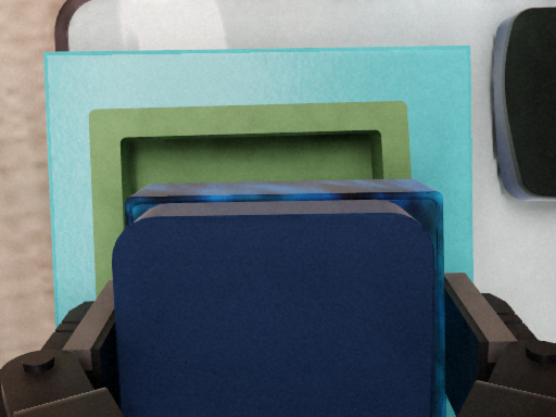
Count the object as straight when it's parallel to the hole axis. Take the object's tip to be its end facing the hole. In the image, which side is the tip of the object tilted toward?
Right
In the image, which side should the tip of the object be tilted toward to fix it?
Left
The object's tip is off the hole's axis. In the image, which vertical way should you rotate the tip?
Down
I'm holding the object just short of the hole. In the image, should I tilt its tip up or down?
Down
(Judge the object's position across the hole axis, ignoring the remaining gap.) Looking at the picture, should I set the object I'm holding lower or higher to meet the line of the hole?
higher
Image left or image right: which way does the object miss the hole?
Image right
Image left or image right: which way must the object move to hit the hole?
Image left
